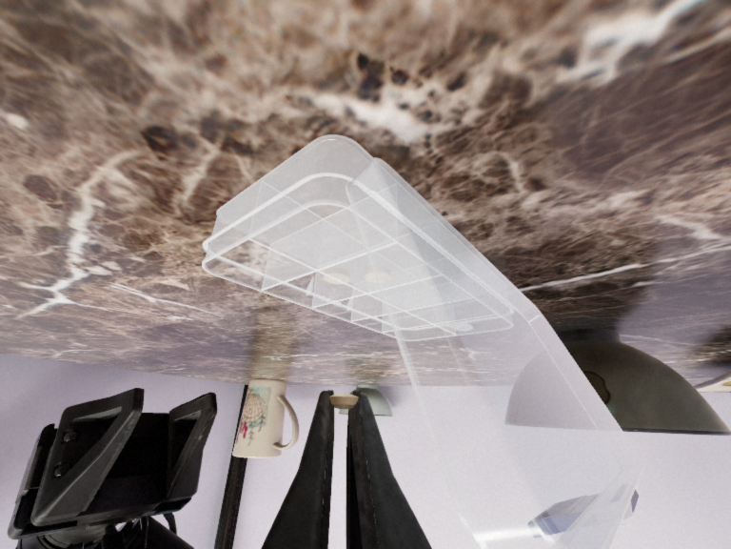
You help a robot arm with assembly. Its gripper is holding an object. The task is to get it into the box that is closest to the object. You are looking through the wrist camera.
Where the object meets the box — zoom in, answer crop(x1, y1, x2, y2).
crop(240, 280, 440, 480)
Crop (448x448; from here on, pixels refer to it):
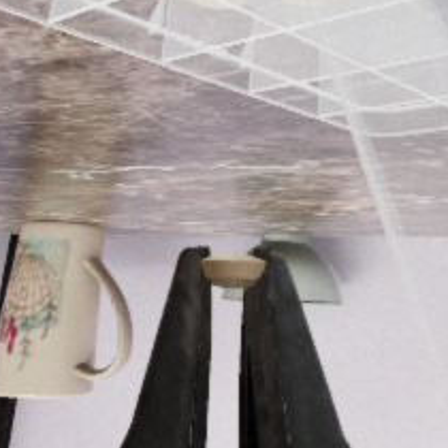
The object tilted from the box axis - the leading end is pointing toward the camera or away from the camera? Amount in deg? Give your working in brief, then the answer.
If it were straight, the object would be seen about 87° from end-on
It's seen about 87° from end-on
Its tail end leans 87 - 87 = 0°
Final answer: 0°
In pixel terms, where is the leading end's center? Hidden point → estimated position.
(233,252)
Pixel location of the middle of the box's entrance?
(264,65)
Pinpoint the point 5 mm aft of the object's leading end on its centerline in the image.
(232,283)
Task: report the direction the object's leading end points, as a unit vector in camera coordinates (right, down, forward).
[0.02, -0.92, 0.40]
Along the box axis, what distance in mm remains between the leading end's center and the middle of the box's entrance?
33.5 mm
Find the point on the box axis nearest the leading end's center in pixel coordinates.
(255,252)
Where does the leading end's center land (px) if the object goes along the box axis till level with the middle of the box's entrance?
(245,68)
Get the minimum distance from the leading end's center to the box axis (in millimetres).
4.4
